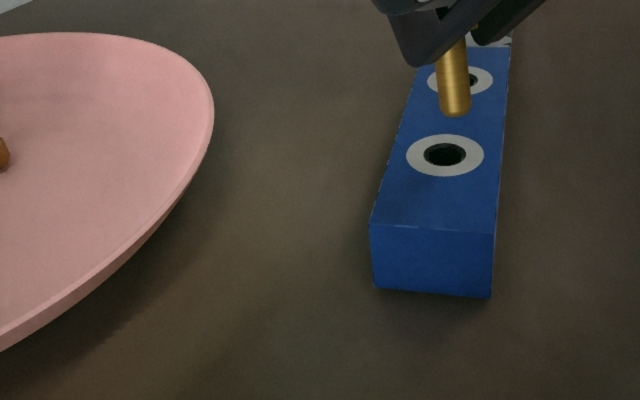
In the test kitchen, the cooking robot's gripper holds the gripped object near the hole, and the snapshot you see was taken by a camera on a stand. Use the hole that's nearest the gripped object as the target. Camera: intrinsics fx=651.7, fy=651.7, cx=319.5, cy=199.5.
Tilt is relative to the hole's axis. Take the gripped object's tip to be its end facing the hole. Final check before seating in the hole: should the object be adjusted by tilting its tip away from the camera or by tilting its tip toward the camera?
It should be adjusted by tilting its tip 10.5° away from the camera.

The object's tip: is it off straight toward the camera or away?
Toward, by 10.5°.

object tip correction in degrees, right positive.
-6.4

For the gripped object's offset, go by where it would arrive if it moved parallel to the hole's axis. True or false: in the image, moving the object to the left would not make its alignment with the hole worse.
True

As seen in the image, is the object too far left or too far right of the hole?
Too far right

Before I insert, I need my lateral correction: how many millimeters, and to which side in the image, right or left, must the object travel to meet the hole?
3.1 mm, left

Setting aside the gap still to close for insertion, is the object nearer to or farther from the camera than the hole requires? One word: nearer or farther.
nearer

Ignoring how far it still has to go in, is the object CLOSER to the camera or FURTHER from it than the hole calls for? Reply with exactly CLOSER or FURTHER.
CLOSER
